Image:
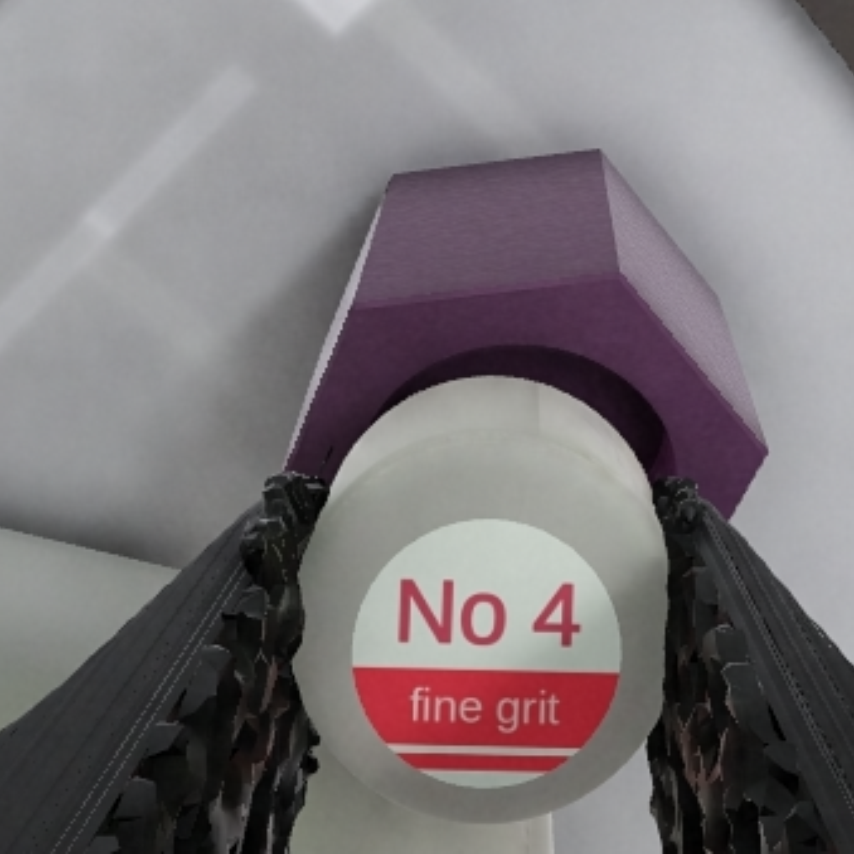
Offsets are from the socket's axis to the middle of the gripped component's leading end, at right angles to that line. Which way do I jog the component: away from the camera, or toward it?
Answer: away

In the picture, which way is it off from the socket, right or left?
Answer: left

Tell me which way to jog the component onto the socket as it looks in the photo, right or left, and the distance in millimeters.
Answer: Right, 2.3 millimeters

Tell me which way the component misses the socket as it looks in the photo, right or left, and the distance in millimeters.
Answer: Left, 2.3 millimeters

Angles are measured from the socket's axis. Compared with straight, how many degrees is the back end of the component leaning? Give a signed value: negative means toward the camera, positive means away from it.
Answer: -19°
